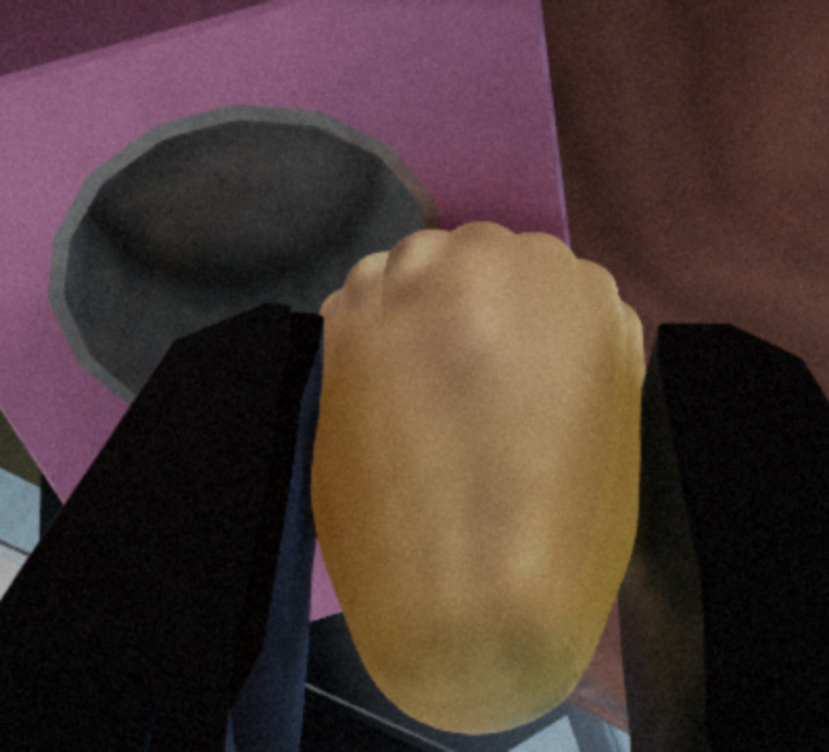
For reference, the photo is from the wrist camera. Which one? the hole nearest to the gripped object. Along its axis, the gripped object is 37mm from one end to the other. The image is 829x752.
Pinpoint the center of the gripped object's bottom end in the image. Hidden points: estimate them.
(473, 360)
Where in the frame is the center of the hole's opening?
(253, 284)
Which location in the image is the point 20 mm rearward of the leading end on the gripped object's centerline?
(473, 518)
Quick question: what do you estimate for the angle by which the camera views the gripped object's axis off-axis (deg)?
38.6
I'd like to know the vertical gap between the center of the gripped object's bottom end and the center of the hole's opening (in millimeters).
6
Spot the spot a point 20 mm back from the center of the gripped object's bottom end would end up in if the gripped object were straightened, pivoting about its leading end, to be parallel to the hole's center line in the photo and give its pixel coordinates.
(537, 522)
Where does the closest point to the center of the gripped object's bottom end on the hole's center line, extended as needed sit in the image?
(261, 325)
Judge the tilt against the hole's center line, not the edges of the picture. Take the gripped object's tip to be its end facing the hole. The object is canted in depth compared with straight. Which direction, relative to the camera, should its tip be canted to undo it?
Toward the camera
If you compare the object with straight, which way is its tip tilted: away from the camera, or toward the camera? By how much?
Away from the camera, 6.1 degrees
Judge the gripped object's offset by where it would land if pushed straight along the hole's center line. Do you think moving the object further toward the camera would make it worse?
No
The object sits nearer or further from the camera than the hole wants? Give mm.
Further, 11 mm.
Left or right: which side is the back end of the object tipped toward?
Left
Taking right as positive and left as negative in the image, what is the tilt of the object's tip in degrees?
14.0°
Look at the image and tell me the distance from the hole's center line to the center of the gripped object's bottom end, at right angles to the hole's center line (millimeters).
21
